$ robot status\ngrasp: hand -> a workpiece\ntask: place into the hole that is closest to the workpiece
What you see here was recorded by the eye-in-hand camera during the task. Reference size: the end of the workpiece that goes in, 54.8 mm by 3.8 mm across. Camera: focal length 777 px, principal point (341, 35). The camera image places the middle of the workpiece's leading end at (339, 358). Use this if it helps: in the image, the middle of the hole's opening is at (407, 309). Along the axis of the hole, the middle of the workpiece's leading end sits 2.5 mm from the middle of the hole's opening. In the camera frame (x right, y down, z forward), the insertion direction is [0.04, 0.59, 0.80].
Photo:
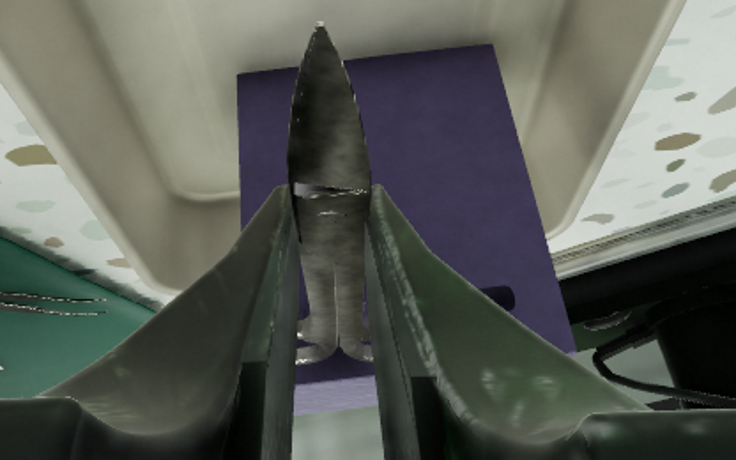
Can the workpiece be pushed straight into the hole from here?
No. Twist the workpiece 5° anticlockwise, as seen from its back end. Shift the workpiece 17.8 mm to the right and 13.1 mm away from the viewer. Then guide it straight in.
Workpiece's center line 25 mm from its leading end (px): (337, 329)
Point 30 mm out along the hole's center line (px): (411, 270)
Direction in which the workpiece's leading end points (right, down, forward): [0.01, 0.60, 0.80]
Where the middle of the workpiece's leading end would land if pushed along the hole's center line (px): (339, 361)
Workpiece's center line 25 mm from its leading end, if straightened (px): (335, 330)
